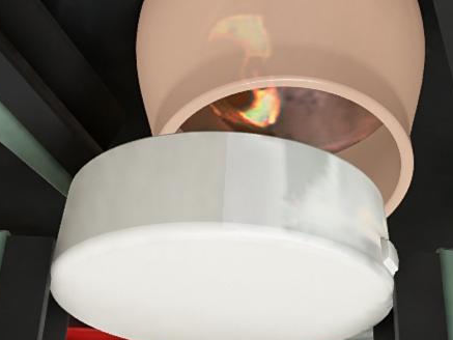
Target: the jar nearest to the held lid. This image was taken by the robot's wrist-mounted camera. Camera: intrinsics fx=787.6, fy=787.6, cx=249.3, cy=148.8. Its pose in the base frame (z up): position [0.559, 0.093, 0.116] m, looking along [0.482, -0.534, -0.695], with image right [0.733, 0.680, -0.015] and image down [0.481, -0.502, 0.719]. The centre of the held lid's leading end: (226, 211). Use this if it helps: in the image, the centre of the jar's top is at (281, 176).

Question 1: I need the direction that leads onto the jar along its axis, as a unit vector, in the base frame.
[0.00, 0.00, -1.00]

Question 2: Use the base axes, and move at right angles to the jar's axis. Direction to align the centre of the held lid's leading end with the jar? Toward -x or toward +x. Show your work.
Move to the right ≈ 10.1 mm, along [0.74, 0.68, 0.00]
Move away from the viewer ≈ 0.6 mm, along [0.68, -0.74, 0.00]
x: 10.1 × 0.74 + 0.6 × 0.68 = 7.9 mm
Answer: +x

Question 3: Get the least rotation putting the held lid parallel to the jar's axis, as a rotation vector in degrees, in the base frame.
[-10, -8, 0]

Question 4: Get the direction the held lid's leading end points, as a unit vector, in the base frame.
[-0.14, 0.18, -0.97]

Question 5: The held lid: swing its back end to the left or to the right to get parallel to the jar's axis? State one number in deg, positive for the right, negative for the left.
1

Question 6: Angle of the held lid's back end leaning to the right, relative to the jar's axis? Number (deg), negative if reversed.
-1

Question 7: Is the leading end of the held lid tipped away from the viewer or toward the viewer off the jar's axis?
toward

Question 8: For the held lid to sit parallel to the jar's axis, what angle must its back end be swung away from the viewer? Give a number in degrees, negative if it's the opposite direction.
-13
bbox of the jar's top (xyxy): [151, 79, 413, 254]
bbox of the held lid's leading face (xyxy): [68, 128, 383, 270]
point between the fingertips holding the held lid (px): (225, 242)
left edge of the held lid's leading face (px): (71, 207)
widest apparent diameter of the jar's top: 261 px
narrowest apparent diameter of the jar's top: 175 px
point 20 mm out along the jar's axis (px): (283, 263)
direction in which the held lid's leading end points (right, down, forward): [0.03, -0.86, 0.51]
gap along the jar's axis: 9.2 mm
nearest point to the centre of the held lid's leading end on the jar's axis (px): (282, 214)
